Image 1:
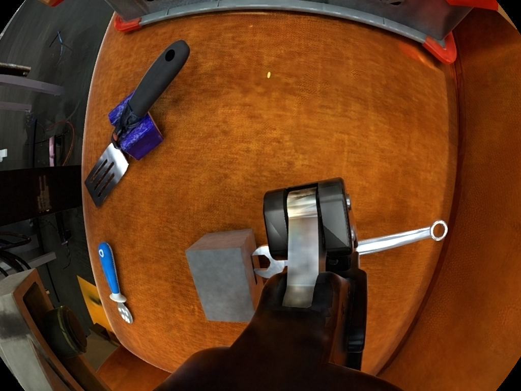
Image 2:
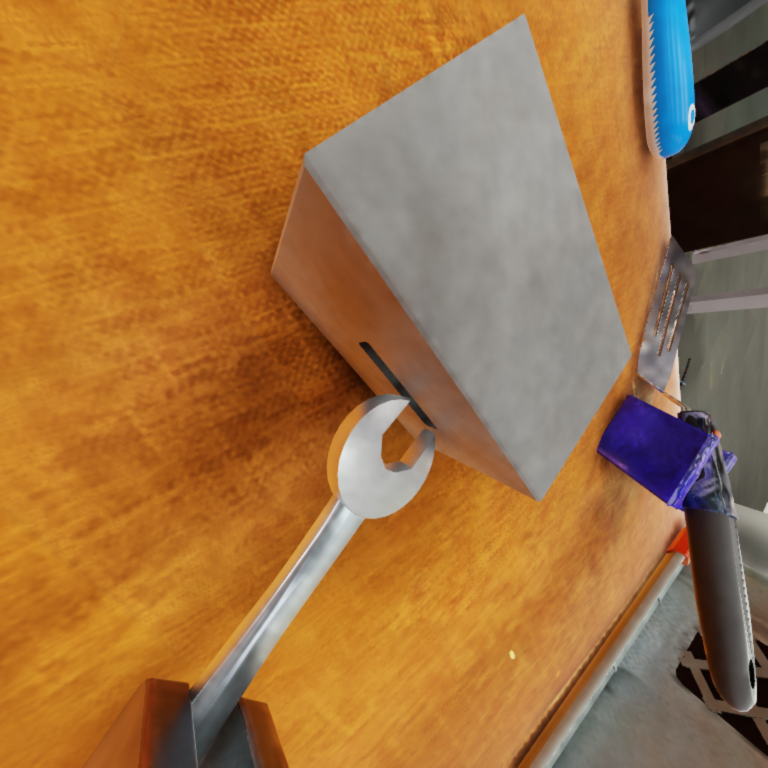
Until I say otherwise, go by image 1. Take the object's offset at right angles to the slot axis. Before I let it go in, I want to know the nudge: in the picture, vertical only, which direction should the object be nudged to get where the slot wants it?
Down
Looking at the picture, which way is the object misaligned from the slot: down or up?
Up
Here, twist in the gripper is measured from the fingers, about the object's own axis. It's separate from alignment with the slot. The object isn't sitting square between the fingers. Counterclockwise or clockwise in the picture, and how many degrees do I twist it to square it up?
Counterclockwise, 8°
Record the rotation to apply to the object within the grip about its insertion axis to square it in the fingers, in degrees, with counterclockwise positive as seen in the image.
+8°
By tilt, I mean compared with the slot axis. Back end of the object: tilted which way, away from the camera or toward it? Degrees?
Toward the camera, 5°
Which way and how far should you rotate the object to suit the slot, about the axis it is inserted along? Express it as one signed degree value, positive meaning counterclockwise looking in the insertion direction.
+9°
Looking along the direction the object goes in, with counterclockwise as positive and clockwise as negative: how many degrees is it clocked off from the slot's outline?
-9°
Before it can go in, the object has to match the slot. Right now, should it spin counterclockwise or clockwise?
counterclockwise
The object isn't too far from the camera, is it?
No, it isn't.
